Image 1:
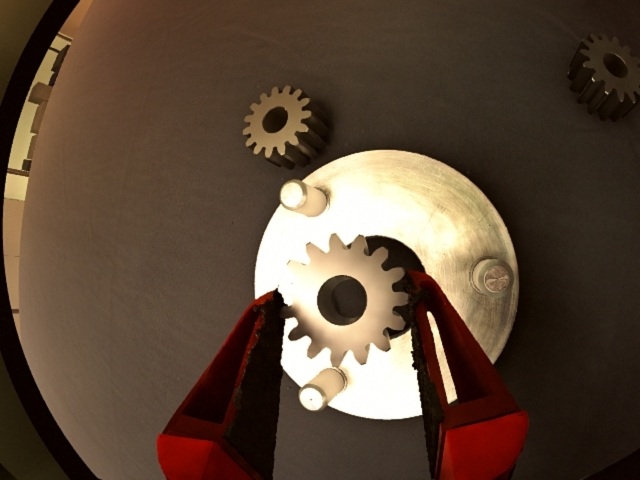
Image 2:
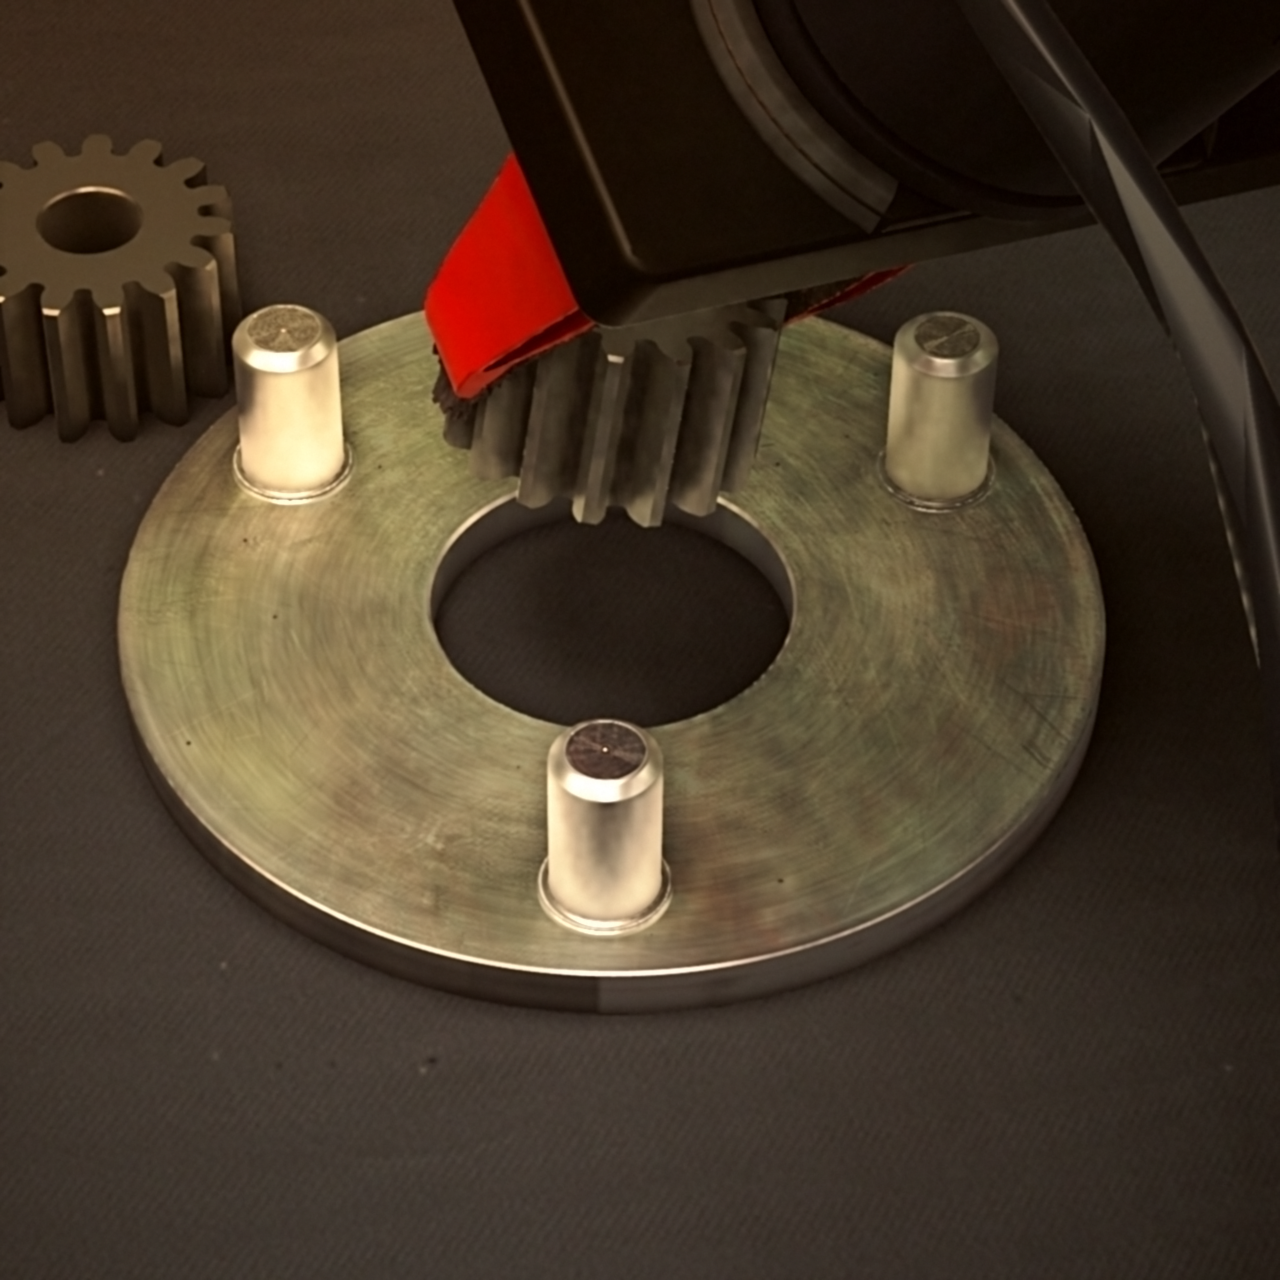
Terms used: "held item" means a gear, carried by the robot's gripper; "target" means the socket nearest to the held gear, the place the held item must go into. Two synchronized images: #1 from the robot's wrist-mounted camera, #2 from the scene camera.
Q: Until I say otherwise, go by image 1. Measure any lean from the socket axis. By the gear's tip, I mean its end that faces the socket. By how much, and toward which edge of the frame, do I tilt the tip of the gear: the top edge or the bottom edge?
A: 6° toward the top edge
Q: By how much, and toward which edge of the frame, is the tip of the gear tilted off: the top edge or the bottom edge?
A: 6° toward the bottom edge
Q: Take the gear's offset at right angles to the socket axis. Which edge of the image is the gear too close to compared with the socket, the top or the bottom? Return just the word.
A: bottom
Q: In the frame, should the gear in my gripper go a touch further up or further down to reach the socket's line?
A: up
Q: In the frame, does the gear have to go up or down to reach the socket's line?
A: It has to go up in the frame.
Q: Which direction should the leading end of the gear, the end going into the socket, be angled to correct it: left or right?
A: right
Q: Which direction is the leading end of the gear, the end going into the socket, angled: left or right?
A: left
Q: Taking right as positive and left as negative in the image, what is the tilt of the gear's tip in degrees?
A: -11°
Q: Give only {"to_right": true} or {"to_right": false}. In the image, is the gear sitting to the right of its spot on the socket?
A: {"to_right": false}
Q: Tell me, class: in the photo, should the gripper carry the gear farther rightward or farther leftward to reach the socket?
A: It should carry it farther rightward.
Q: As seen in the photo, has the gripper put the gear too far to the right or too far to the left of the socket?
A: It has put it too far to the left.
